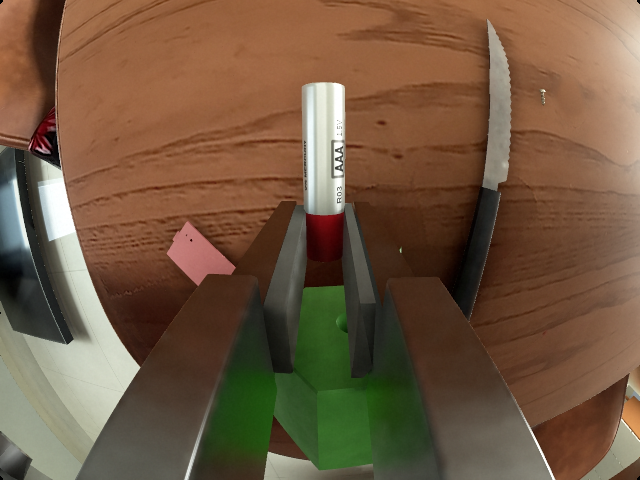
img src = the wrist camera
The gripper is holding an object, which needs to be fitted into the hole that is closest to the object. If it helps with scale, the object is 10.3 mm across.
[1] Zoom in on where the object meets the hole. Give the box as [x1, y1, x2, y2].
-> [150, 50, 440, 340]
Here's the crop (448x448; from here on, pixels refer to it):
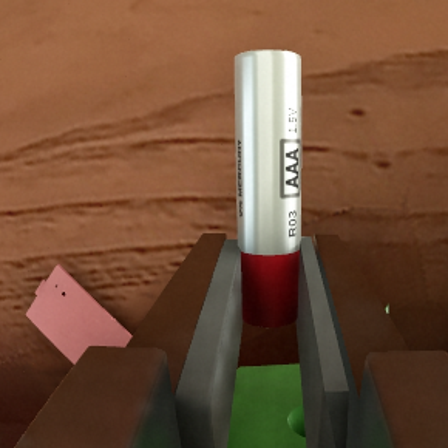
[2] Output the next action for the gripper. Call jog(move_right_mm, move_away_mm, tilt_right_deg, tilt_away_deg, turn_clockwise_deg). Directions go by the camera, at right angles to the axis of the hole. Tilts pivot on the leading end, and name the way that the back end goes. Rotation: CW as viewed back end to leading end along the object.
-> jog(10.2, -6.2, 0, 5, 0)
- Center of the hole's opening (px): (325, 420)
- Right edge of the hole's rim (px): (362, 420)
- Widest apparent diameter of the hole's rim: 75 px
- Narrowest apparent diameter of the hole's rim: 40 px
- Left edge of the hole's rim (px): (287, 419)
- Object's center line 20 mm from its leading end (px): (268, 207)
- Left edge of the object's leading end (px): (240, 321)
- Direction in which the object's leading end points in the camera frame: [0.01, 0.94, 0.35]
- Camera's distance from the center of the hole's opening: 7.5 cm
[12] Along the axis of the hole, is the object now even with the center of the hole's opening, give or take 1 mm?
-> No
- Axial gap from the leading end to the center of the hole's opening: 15.9 mm
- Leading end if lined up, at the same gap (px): (330, 336)
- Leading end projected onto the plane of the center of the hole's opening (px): (269, 401)
